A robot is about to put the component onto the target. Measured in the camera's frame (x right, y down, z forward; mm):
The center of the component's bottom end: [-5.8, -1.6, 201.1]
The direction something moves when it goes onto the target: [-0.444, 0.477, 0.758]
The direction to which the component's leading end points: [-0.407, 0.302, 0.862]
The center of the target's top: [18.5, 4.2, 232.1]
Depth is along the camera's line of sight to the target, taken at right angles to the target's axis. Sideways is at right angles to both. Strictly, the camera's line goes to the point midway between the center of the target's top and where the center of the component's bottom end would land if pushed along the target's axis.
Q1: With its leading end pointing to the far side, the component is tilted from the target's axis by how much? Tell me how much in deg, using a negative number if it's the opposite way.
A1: 10.4

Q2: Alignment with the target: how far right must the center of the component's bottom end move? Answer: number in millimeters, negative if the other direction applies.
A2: 20.5

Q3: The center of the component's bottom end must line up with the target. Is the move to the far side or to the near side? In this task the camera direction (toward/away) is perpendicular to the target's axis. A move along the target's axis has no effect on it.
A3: Far side
